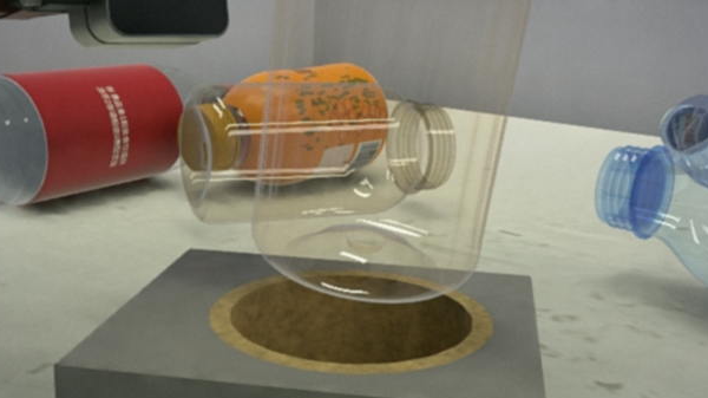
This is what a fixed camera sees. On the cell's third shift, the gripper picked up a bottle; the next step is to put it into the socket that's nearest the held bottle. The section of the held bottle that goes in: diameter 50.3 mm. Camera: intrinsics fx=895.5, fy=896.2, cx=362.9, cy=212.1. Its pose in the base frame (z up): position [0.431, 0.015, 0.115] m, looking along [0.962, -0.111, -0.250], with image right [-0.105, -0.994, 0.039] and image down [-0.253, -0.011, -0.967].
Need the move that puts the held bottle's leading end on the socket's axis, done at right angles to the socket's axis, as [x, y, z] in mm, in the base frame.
[1.7, 1.7, 0.0]

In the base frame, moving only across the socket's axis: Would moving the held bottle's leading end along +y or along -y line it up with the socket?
+y

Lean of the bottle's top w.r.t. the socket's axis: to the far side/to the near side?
near side

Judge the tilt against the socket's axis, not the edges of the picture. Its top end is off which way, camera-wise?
Toward the camera.

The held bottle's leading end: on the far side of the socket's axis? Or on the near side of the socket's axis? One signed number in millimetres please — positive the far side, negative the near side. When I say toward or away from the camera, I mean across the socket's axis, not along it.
-1.5

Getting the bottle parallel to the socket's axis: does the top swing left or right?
left

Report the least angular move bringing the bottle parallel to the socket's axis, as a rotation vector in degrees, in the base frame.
[-5, 7, 0]

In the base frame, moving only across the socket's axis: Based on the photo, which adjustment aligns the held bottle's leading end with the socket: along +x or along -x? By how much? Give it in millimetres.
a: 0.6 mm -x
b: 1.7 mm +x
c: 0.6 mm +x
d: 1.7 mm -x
b

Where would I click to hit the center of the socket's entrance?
[351, 314]

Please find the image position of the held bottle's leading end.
[361, 262]

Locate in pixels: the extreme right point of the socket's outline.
[472, 318]

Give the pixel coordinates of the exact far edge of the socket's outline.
[353, 275]

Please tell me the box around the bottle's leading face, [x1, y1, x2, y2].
[263, 224, 459, 309]

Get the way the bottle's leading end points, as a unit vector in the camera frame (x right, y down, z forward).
[-0.14, 0.93, 0.35]

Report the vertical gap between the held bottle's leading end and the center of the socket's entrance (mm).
12.9 mm

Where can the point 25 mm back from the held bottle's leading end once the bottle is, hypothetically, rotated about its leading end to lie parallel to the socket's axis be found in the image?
[366, 152]

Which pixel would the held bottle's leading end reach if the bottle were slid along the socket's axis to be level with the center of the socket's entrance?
[359, 316]
